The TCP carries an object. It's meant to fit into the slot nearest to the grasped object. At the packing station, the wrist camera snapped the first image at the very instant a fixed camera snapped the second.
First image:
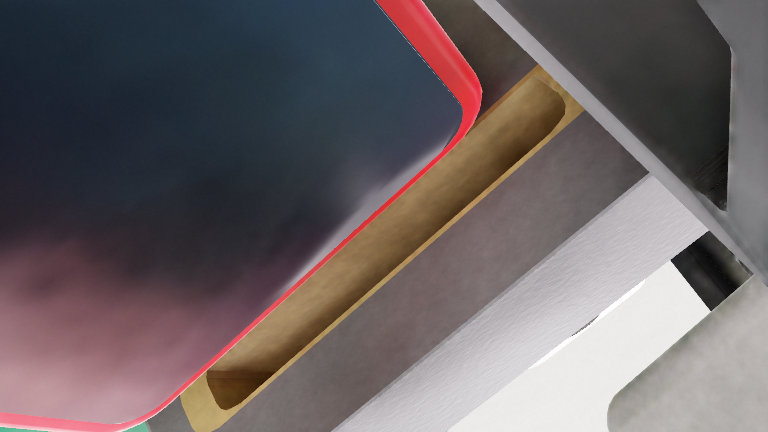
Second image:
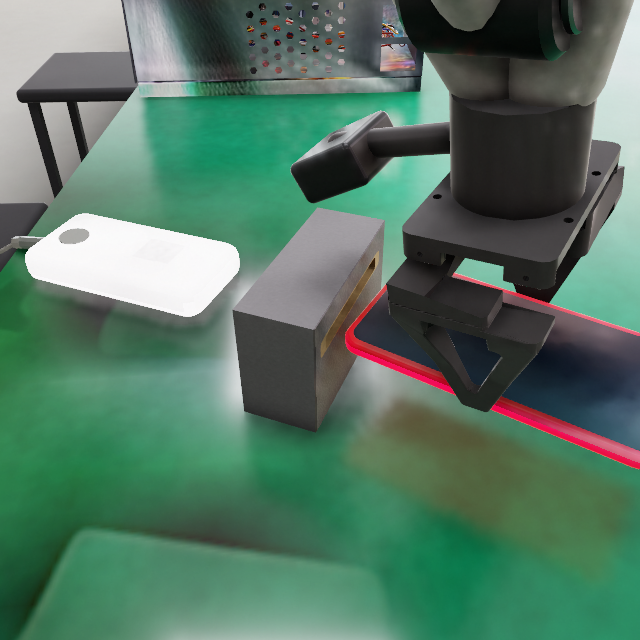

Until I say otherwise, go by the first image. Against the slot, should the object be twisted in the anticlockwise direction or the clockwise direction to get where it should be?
clockwise

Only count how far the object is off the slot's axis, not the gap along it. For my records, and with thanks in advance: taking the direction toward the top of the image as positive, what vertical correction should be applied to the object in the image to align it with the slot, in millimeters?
+4 mm

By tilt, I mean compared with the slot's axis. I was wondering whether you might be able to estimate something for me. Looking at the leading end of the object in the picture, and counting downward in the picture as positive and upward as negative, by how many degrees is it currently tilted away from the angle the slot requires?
+8°

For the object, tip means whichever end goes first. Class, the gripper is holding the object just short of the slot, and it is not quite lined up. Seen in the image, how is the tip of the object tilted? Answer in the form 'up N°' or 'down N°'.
down 8°

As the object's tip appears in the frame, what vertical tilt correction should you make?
Tip tilted up

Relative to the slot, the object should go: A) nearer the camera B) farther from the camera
A

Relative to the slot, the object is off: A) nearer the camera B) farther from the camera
B

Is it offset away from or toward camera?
Away

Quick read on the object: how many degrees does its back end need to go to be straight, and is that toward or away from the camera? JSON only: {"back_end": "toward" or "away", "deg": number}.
{"back_end": "away", "deg": 7}

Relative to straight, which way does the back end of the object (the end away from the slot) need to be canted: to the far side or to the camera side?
Far side

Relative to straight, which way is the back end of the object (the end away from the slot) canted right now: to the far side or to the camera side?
Camera side
